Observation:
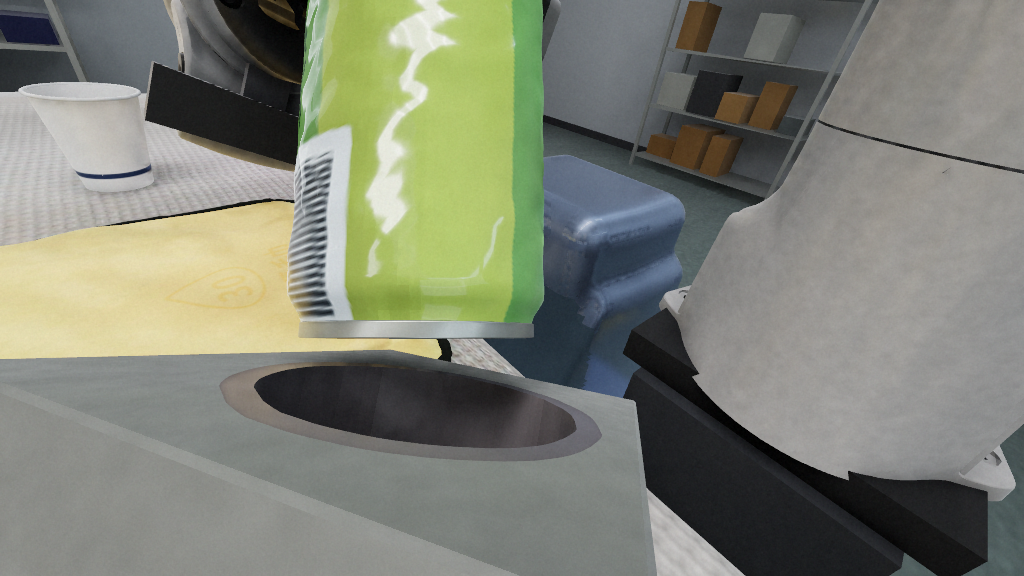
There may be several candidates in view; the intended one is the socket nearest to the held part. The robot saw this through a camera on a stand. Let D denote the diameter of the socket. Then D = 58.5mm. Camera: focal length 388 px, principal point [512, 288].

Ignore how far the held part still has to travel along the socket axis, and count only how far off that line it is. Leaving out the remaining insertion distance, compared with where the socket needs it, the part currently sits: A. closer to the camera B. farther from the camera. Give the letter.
B
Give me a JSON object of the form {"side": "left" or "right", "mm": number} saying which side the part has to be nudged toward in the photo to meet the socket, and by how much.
{"side": "right", "mm": 3.3}
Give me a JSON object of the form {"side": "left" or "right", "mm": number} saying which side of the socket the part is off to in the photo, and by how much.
{"side": "left", "mm": 3.3}
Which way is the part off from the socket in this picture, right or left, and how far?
Left, 3.3 mm
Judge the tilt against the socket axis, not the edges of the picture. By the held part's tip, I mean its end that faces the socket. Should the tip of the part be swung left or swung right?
It should be swung left.
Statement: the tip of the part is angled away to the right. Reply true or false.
true
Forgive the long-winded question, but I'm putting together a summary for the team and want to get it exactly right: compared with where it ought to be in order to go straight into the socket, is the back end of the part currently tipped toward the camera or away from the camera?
Away
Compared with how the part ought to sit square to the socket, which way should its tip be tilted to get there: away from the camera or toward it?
Away from the camera
